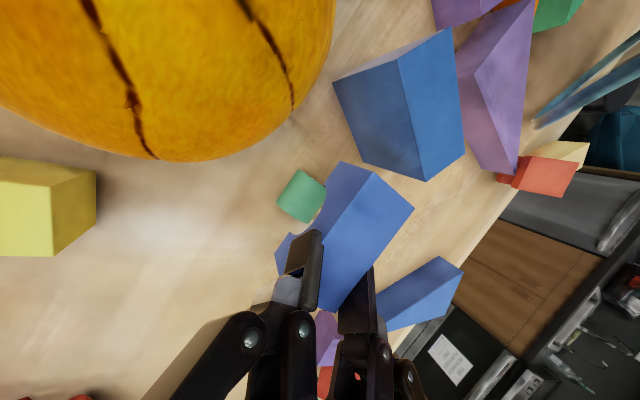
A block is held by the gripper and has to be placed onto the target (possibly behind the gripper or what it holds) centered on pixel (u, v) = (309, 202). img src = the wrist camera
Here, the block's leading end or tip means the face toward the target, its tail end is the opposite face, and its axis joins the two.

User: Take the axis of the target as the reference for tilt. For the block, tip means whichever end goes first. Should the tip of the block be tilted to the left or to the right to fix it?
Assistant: The tip should be tilted to the left.
